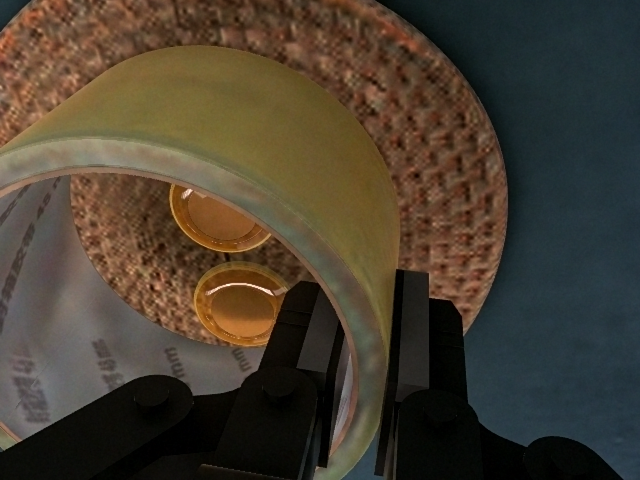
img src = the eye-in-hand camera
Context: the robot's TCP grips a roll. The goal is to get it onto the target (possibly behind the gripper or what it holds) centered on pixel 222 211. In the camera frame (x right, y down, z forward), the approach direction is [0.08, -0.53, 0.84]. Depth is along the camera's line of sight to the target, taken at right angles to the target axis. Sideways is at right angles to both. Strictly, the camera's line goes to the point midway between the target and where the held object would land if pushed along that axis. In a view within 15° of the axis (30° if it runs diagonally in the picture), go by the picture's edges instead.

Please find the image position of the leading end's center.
x=219, y=225
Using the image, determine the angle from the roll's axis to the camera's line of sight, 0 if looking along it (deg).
33°
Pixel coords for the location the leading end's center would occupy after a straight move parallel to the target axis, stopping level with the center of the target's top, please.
x=229, y=200
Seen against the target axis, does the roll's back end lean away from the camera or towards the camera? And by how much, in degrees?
0°
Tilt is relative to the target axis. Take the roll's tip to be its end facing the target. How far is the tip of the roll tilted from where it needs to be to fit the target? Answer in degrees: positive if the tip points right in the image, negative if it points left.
+4°
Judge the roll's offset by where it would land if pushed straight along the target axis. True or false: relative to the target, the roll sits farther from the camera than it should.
False
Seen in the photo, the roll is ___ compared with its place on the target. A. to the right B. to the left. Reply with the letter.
A
